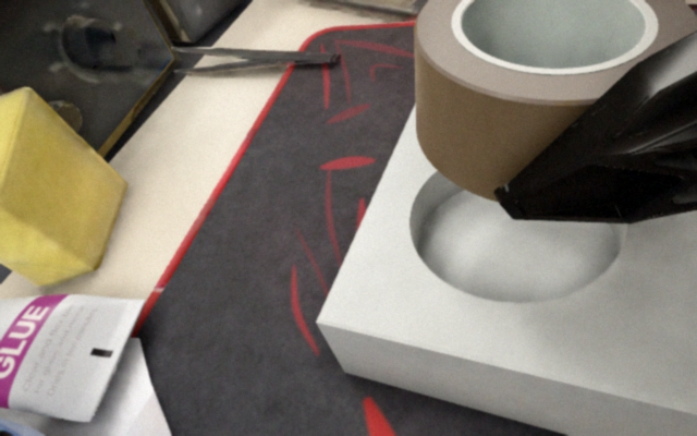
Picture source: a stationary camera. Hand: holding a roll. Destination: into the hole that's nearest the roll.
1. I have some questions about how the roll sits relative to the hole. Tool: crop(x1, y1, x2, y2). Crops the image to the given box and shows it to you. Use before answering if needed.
crop(277, 0, 697, 420)
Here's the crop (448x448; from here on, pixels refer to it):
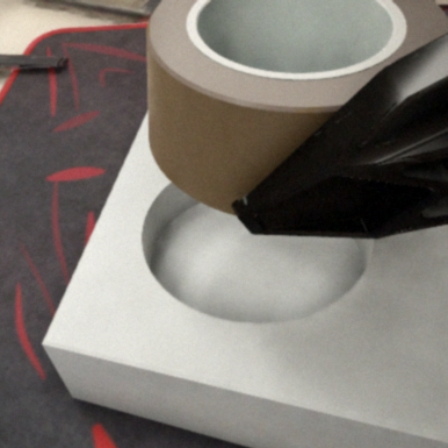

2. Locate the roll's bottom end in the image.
(269, 134)

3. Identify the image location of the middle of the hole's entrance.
(250, 227)

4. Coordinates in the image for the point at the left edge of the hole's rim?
(142, 227)

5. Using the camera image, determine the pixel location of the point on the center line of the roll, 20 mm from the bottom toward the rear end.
(286, 45)

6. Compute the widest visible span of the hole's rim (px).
232 px

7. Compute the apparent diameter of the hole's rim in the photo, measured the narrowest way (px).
169 px

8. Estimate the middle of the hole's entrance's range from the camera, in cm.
14.1 cm

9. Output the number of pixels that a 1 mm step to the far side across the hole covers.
3.1

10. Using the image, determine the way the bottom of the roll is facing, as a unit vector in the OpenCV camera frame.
[0.12, 0.65, 0.75]

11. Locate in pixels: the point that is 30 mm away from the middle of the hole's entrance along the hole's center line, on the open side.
(249, 133)

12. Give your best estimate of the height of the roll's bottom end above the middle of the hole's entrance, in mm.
30 mm

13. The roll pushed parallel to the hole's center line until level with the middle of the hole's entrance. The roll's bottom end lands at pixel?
(267, 229)

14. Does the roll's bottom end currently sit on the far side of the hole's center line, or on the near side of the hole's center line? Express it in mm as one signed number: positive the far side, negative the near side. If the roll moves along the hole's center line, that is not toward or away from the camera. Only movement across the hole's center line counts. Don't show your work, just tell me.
0

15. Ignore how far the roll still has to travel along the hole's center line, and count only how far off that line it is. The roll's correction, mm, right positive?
-4 mm

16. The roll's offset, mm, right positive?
4 mm
